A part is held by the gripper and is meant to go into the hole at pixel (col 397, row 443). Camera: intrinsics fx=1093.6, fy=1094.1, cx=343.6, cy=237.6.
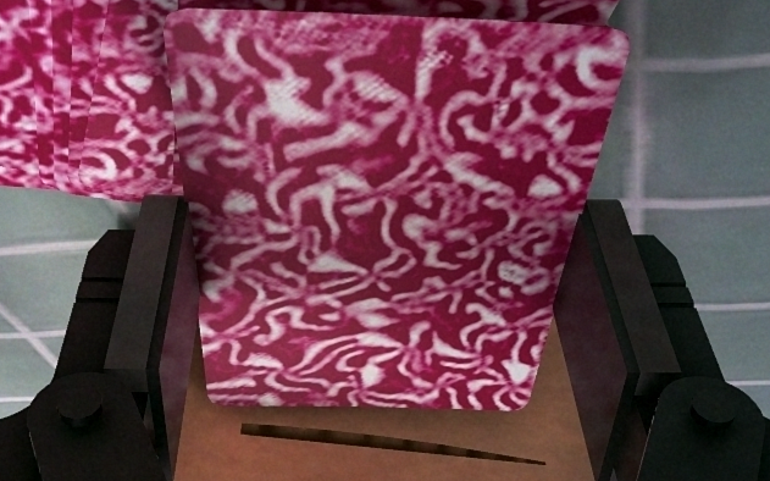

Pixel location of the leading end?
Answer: [368, 407]
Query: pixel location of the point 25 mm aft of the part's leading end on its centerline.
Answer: [374, 324]
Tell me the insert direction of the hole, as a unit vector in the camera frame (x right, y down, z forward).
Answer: [-0.25, 0.48, 0.84]
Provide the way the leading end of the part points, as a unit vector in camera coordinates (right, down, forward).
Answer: [-0.02, 0.65, 0.76]
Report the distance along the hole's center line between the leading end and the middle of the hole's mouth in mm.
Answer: 5.9 mm
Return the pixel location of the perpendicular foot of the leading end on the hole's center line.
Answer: [407, 432]
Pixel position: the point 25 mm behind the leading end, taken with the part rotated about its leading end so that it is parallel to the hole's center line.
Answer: [410, 351]
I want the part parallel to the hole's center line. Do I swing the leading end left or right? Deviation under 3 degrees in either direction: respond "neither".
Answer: Left
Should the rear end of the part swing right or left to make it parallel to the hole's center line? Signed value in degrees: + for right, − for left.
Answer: 13
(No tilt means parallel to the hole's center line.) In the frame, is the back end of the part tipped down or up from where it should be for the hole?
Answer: up
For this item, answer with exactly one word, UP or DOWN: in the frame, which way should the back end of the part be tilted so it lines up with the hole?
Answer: DOWN
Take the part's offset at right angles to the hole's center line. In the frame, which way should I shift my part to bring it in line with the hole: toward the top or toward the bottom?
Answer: bottom
